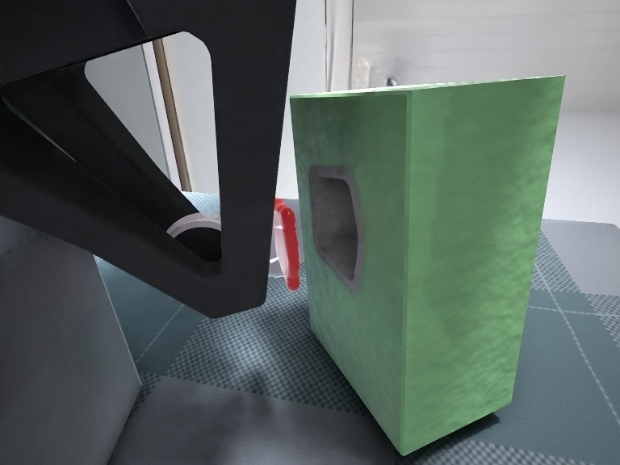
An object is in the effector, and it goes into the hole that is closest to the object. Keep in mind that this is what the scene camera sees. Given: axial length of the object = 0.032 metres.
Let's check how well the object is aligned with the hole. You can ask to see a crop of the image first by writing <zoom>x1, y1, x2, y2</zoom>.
<zoom>180, 110, 420, 350</zoom>
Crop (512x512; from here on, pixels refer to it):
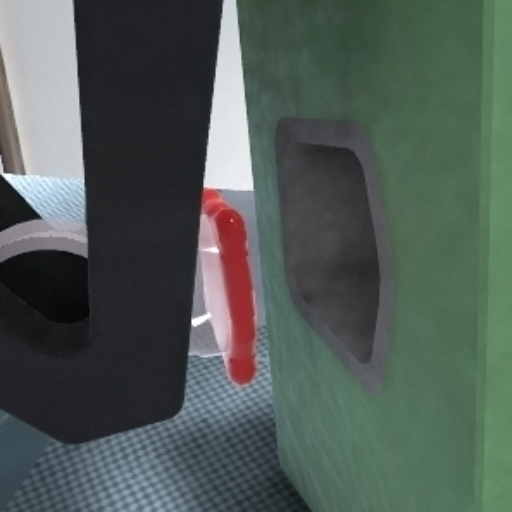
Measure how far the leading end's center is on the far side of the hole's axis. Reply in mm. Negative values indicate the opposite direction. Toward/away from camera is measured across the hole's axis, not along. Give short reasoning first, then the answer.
Leading end at (240, 278), hole at (329, 244)
Gap along the axis ≈ 12.6 mm
Pushed straight in, it lands at (334, 257)
Its miss has a component of 2.5 px closer to the camera
Scale that way ≈ 3.17 px/mm
Offset = 2.5 / 3.17 = 0.8 mm
Answer: -0.8
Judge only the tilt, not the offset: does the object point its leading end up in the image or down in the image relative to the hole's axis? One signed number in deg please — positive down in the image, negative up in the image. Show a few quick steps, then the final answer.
Leading end at (240, 278)
20 mm back along its center line: (69, 306)
If it were straight, that would be at (72, 317)
The difference has a component of 11.9 px up in the image
At about 8.84 px/mm, that's 11.9 / 8.84 = 1.3 mm
Its rear end leans asin(1.3 / 20) = 4° that way, so its leading end points down in the image
Answer: 4
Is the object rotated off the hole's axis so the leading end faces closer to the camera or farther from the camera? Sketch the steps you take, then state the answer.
If it were straight, the object would be seen about 74° from end-on
It's seen about 80° from end-on
Its rear end leans 80 - 74 = 6° farther from the camera, so its leading end points closer to the camera
Answer: closer
